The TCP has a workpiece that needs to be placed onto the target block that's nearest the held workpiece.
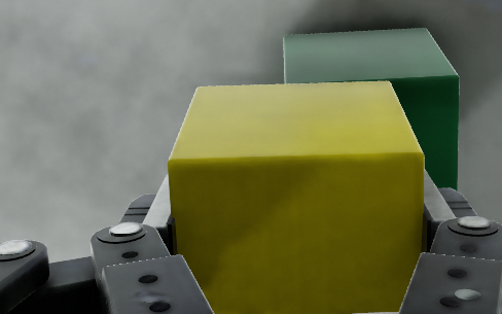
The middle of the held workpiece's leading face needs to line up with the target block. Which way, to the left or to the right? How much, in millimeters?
Right, 22 mm

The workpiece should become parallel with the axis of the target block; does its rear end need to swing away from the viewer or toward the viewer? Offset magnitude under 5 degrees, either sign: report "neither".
neither

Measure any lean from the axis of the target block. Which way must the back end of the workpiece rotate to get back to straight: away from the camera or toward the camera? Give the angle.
Away from the camera, 3.8°

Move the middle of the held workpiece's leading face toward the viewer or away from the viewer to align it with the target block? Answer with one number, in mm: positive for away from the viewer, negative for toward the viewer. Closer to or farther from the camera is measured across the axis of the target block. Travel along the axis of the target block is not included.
+11

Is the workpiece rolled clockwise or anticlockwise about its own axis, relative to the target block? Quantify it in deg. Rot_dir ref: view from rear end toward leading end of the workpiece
Clockwise, 1.1 degrees
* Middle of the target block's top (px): x=373, y=160
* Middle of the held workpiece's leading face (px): x=296, y=173
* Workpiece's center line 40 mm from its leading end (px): x=298, y=250
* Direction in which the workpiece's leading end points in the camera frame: [0.01, -0.24, 0.97]
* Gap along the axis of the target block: 21 mm
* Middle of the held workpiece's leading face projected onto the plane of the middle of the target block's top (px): x=294, y=139
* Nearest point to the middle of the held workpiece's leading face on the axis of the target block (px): x=383, y=196
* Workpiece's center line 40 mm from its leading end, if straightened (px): x=300, y=261
